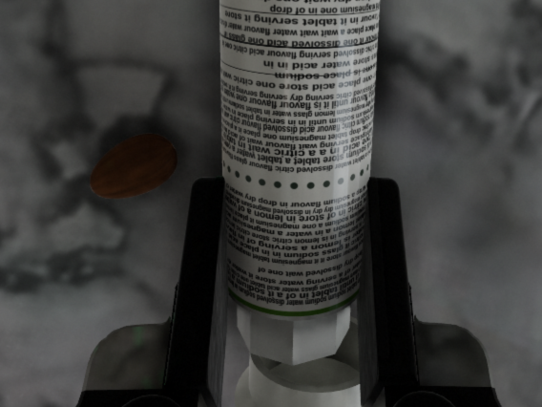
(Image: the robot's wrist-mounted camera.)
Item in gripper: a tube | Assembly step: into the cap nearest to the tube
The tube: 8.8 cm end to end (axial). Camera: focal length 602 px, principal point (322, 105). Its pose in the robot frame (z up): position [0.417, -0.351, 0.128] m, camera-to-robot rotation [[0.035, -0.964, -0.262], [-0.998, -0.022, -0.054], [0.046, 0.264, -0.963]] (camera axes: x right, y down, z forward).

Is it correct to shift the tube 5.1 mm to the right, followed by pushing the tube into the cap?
Not yet. Swing the tube's tail end 3° further from the camera, pivoting on its leading end. Then make that move, and guide it straight in.
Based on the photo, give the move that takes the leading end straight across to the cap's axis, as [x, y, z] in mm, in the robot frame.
[0.0, -5.1, -0.1]
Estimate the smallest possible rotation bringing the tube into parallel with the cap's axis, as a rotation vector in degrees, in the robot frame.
[0, 3, 0]
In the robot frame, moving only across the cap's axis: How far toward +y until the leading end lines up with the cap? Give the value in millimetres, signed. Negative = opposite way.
-5.1
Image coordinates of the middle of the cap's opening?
(316, 346)
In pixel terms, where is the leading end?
(293, 327)
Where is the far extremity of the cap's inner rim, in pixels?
(316, 313)
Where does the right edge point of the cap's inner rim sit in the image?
(375, 347)
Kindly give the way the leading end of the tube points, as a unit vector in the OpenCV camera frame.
[-0.03, 0.96, 0.28]
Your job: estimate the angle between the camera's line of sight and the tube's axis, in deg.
53
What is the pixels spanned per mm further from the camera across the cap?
2.9
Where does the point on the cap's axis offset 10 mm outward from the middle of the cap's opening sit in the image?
(318, 304)
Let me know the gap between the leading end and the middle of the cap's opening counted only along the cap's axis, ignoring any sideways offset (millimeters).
4.7
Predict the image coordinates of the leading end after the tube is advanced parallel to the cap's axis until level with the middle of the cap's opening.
(293, 346)
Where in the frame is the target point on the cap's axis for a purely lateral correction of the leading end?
(317, 327)
